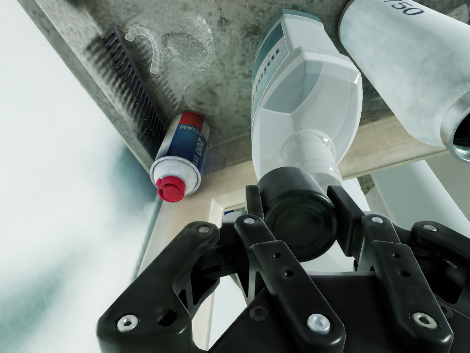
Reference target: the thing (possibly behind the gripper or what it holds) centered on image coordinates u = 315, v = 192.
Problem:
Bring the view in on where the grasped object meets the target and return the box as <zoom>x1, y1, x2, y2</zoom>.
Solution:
<zoom>210, 110, 410, 310</zoom>
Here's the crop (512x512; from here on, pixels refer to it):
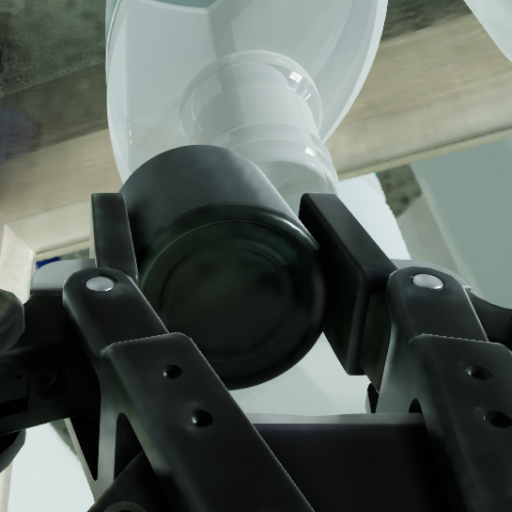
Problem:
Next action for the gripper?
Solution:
Tilt the grasped object's back end 8 degrees left and 20 degrees farther from the camera, pivoting on its leading end. Shift the grasped object 18.7 mm right and 7.1 mm farther from the camera. Then slide it straight on.
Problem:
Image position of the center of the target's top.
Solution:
(269, 211)
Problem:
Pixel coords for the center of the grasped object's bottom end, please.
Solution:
(193, 224)
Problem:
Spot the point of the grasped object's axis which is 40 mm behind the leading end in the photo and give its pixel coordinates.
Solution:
(228, 301)
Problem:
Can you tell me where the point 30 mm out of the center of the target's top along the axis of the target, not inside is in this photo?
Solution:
(289, 302)
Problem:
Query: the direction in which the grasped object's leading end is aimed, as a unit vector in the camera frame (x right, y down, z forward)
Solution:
[-0.01, -0.31, 0.95]
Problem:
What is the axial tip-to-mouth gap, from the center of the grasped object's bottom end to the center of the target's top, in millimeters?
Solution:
8.1 mm
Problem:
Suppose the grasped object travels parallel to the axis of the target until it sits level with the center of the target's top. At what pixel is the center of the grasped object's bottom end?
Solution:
(191, 202)
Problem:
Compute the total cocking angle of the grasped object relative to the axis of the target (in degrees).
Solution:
22 degrees
